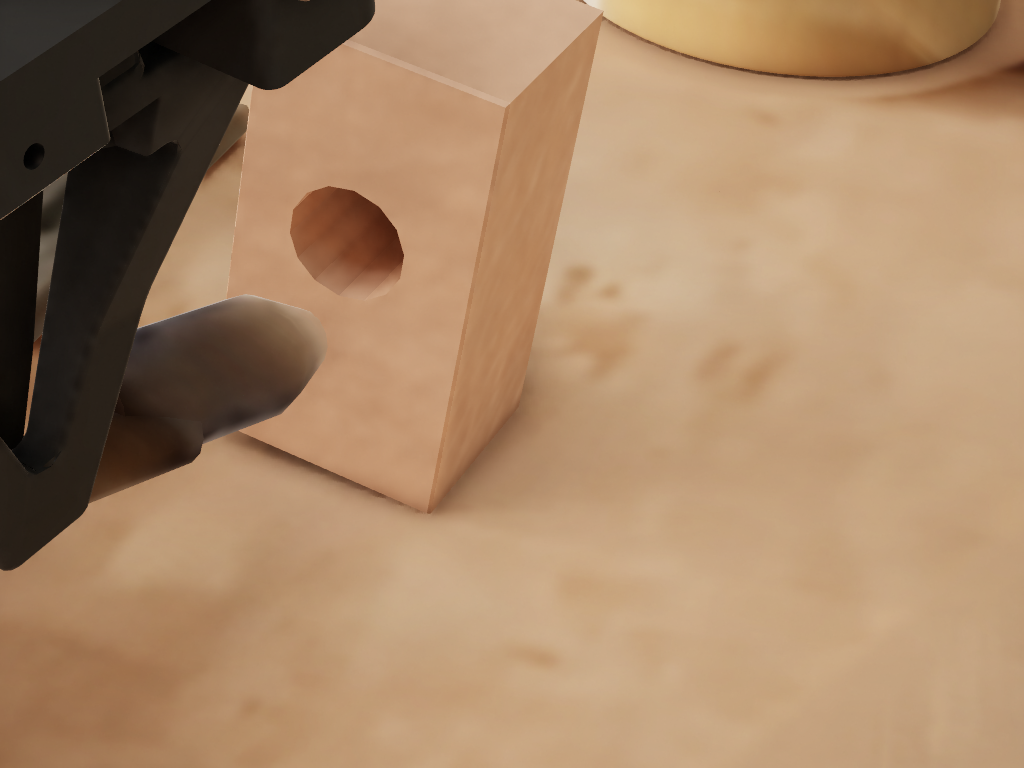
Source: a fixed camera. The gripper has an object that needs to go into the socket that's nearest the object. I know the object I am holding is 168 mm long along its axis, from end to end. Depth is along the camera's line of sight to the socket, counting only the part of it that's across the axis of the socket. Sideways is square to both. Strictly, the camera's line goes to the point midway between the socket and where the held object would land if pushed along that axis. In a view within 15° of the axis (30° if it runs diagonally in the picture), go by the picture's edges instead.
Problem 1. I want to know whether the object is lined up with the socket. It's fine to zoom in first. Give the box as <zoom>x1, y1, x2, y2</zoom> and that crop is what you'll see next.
<zoom>0, 110, 600, 710</zoom>
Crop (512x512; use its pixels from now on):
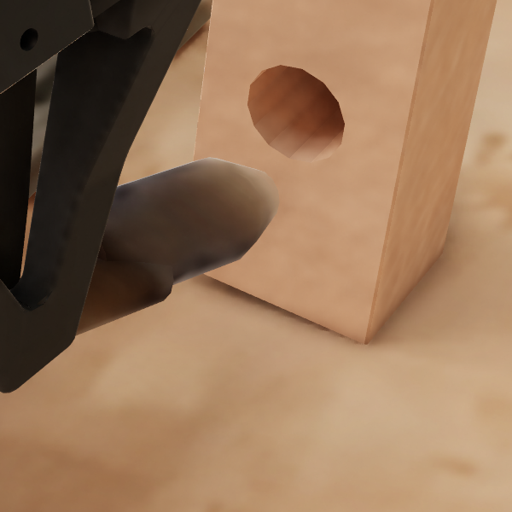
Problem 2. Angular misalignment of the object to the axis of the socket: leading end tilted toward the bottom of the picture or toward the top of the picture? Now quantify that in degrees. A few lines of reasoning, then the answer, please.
Leading end at [259, 194]
50 mm back along its center line: [43, 275]
If it were straight, that would be at [101, 354]
The difference has a component of 97.2 px toward the top of the picture
At about 6.65 px/mm, that's 97.2 / 6.65 = 14.6 mm
Its back end leans asin(14.6 / 50) = 17° that way, so its leading end points toward the bottom of the picture
=> Down, 17°
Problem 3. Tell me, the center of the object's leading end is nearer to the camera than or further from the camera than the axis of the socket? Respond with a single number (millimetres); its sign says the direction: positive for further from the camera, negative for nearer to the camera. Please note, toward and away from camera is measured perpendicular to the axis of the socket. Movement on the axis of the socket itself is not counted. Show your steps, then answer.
Leading end at [259, 194], socket at [295, 114]
Gap along the axis ≈ 30.1 mm
Pushed straight in, it lands at [339, 113]
Its miss has a component of 31.6 px nearer to the camera
Scale that way ≈ 4.25 px/mm
Offset = 31.6 / 4.25 = 7.4 mm
=> -7.4
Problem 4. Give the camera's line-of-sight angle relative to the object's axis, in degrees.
44°
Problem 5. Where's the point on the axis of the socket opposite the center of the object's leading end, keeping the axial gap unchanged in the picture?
[213, 194]
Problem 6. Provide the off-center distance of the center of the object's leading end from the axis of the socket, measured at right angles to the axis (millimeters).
9.3 mm
